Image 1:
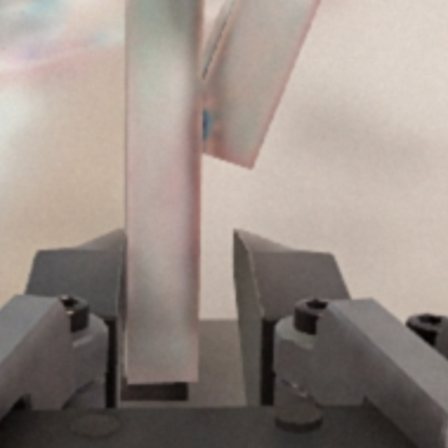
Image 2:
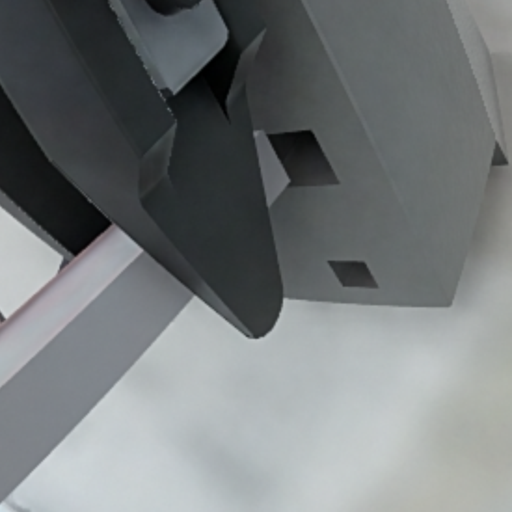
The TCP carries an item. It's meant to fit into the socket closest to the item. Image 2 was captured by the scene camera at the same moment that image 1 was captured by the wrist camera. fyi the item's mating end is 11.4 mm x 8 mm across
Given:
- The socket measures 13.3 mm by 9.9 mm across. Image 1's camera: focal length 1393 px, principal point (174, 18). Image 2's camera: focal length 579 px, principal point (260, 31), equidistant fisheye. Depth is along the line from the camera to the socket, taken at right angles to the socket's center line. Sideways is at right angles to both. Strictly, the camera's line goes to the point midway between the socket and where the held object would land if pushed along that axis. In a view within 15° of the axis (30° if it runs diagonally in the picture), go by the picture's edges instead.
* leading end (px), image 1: (160, 370)
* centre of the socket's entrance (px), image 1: (147, 389)
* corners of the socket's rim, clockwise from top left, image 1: (106, 377), (187, 377), (189, 401), (105, 401)
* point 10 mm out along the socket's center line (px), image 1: (148, 329)
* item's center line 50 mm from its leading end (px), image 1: (156, 66)
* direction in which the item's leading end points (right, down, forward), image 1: [0.01, 0.97, 0.25]
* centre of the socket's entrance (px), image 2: (286, 161)
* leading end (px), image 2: (245, 160)
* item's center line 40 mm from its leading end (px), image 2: (33, 379)
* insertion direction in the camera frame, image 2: [0.45, -0.50, 0.74]
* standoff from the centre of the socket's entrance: 5 mm
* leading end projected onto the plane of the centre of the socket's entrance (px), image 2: (261, 138)
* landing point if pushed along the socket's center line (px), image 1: (160, 399)
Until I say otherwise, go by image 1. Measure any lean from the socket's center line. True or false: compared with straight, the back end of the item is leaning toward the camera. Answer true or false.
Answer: true
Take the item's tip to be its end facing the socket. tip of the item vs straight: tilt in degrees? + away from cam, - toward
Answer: +7°
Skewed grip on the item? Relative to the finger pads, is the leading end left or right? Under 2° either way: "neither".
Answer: neither
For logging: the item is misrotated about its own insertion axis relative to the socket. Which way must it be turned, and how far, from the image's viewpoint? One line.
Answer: clockwise 4 degrees
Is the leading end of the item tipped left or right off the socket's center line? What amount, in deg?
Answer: right, 1°
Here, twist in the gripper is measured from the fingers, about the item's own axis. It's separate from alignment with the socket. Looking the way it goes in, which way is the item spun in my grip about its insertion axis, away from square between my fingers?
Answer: Counterclockwise
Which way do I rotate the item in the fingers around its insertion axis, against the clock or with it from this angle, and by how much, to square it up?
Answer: With the clock, 5°
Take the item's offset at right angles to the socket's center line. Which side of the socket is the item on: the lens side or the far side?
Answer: the lens side
